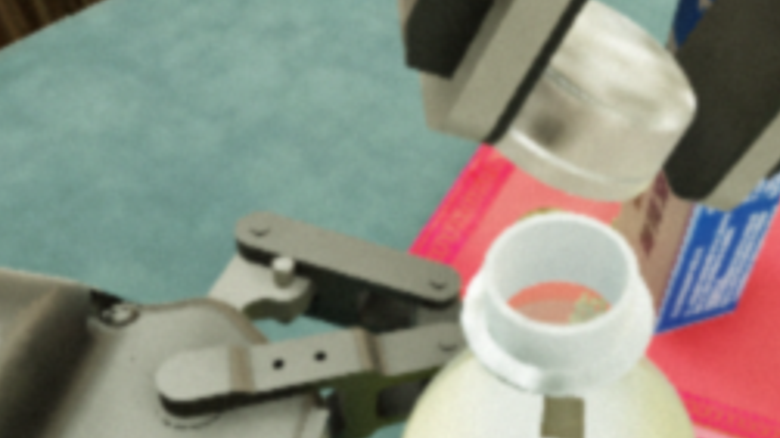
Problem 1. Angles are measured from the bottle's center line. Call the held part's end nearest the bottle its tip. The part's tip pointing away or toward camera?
toward
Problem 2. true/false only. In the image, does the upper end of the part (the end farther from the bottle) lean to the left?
false
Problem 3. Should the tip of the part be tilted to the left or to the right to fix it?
The tip should be tilted to the right.
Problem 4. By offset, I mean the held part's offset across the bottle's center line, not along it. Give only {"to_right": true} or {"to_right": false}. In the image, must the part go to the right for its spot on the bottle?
{"to_right": true}
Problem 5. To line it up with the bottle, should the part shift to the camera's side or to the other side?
the other side
